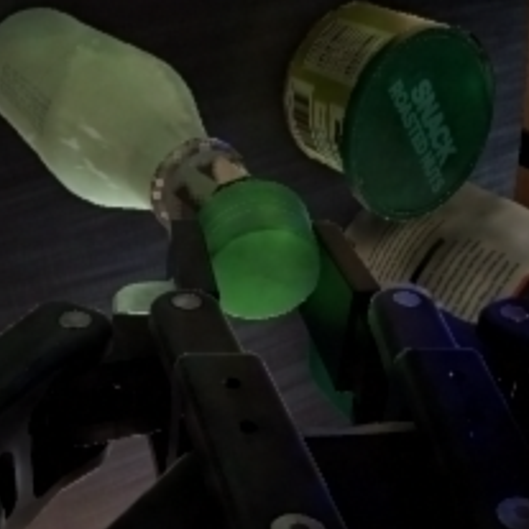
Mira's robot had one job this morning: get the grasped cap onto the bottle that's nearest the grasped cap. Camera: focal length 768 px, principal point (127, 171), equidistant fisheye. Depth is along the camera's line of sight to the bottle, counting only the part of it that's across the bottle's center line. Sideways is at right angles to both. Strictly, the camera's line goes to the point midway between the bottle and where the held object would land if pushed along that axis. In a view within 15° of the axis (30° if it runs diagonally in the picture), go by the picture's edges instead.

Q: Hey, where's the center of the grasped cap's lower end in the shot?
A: (249, 224)
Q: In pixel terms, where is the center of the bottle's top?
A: (237, 217)
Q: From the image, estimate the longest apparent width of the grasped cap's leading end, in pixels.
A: 113 px
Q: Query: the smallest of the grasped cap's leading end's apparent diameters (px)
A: 90 px
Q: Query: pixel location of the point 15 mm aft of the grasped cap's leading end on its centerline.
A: (260, 266)
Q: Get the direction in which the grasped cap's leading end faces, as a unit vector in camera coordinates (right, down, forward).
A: [-0.03, -0.53, 0.85]
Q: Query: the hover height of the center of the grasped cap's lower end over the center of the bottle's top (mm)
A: 5.3 mm
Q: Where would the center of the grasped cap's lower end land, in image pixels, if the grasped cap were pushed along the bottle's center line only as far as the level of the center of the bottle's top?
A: (237, 215)
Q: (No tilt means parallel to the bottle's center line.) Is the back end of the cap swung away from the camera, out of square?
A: No
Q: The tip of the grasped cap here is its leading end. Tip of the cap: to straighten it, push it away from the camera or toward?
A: Toward
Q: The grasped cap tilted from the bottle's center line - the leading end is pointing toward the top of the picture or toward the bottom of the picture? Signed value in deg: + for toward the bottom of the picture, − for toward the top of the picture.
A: -21.8
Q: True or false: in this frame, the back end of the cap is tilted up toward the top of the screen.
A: False
